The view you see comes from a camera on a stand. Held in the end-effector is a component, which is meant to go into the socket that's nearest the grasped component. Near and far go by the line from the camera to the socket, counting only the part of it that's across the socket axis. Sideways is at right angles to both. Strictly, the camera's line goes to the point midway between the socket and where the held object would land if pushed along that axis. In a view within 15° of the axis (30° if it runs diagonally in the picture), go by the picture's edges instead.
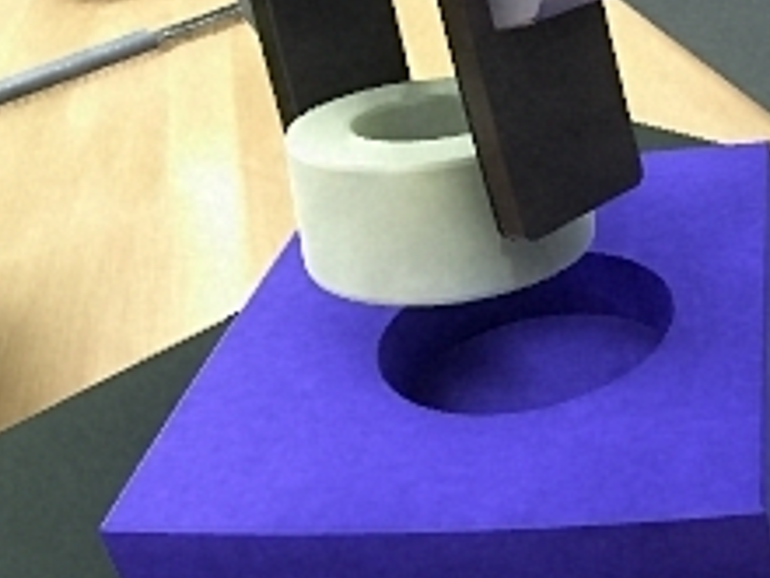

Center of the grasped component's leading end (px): [450, 246]
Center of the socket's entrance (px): [523, 325]
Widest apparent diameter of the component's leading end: 292 px
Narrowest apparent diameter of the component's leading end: 108 px
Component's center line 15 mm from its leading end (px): [436, 148]
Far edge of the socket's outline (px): [504, 258]
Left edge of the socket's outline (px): [375, 360]
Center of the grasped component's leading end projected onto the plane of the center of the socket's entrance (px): [471, 326]
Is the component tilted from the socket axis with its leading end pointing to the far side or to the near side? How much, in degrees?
Near side, 4°
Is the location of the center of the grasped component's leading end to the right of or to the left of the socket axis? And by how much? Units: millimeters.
Left, 7.9 mm
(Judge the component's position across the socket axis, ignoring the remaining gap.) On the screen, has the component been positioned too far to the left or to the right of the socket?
It has been positioned too far to the left.
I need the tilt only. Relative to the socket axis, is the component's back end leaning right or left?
Right
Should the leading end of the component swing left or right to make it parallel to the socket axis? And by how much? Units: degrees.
Right, 5°
